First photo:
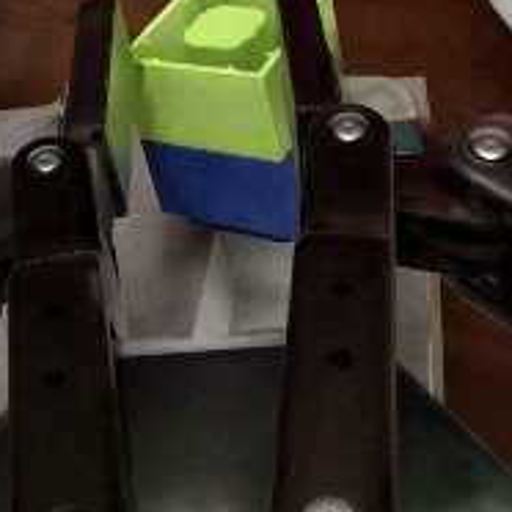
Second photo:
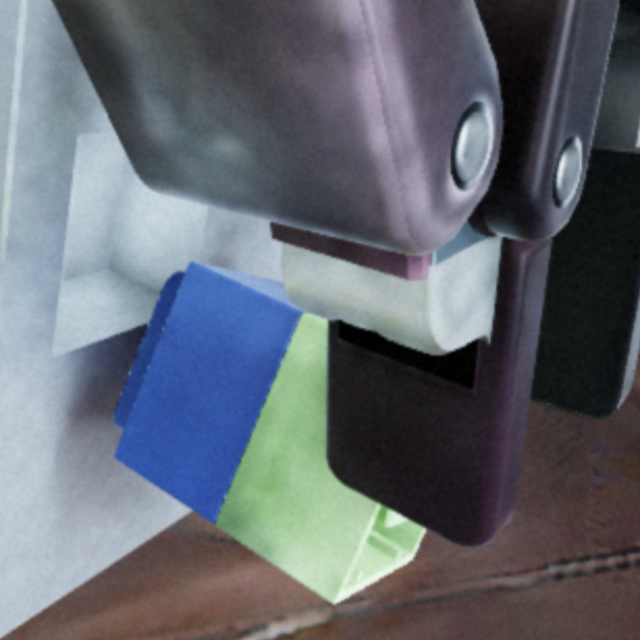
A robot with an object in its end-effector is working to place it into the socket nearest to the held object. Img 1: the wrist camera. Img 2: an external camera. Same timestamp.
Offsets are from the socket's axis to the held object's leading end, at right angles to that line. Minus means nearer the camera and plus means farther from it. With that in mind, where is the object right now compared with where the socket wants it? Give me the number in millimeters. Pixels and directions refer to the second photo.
+13 mm
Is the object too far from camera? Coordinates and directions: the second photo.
Yes
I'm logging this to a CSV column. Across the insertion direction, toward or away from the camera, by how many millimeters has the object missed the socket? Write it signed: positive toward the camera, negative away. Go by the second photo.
-13
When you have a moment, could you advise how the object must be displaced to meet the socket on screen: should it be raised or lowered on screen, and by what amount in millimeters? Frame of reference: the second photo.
Raised, 14 mm
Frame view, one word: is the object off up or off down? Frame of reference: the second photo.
down
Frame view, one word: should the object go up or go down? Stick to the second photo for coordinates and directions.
up
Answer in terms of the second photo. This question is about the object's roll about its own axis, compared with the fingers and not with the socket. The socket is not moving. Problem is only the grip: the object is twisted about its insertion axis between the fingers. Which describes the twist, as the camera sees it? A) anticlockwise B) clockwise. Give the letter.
B
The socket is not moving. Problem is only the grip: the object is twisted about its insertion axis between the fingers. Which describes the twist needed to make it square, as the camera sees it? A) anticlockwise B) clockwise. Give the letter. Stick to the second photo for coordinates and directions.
A
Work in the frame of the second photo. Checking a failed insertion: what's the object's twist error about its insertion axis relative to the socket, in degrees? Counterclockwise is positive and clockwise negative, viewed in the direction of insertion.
-18°
